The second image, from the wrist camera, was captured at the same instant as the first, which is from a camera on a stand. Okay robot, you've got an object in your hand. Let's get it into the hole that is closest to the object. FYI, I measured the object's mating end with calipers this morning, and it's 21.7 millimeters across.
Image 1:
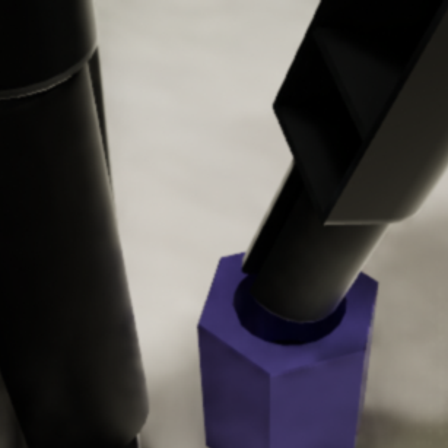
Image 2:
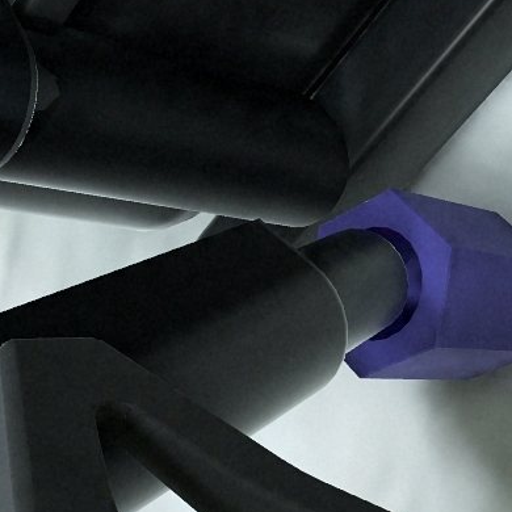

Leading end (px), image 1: x=289, y=283
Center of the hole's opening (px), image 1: x=289, y=302
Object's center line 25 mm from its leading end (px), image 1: x=338, y=199
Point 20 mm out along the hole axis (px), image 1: x=291, y=231
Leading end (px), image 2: x=361, y=279
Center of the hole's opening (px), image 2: x=373, y=283
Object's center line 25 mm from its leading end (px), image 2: x=301, y=311
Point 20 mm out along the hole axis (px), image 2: x=312, y=276
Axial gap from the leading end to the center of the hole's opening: 5.0 mm
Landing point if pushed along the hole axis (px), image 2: x=376, y=281
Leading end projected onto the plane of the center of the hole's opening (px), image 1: x=289, y=299
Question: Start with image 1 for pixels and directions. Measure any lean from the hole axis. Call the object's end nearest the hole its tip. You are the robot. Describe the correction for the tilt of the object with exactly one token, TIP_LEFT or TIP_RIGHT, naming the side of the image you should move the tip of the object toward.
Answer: TIP_RIGHT
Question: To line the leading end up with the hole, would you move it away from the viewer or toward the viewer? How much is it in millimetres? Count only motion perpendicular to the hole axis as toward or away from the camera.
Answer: 0.7 mm toward
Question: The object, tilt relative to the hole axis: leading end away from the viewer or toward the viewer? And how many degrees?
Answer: 1° away
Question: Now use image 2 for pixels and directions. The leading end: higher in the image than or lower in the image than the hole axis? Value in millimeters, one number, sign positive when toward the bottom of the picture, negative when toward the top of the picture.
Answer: -0.5
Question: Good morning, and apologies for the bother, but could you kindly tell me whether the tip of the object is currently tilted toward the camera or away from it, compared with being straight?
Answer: Away
